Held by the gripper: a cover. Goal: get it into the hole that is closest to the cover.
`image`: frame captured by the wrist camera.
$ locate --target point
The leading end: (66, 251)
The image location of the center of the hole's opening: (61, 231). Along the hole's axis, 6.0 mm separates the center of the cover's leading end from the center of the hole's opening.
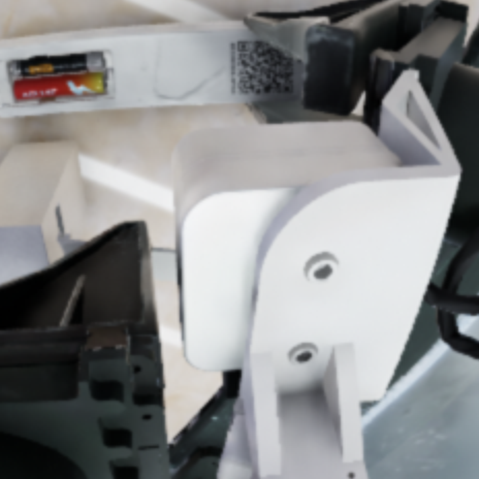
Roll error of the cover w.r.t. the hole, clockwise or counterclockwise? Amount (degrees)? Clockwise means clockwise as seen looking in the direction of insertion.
Counterclockwise, 23°

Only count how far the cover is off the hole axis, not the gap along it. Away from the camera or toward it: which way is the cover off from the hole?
toward

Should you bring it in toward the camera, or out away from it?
Out away from it

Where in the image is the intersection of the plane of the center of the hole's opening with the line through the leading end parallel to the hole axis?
(52, 251)

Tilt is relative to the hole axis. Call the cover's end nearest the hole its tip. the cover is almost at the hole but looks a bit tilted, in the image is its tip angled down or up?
its tip is angled up.

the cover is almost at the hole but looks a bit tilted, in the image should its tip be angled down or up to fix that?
its tip should be angled down.

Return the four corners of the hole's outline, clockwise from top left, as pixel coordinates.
(58, 200), (67, 250), (64, 260), (55, 210)

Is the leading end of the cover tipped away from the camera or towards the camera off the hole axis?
Away

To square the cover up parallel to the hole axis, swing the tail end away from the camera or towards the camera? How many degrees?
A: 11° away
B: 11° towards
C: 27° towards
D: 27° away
A

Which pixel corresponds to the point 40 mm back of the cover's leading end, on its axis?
(158, 261)

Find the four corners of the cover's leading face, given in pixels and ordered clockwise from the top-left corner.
(58, 231), (76, 261), (73, 270), (55, 241)

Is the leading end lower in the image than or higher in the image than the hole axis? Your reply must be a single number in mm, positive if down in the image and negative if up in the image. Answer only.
9.1

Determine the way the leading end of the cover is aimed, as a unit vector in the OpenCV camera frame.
[-0.94, -0.07, 0.34]
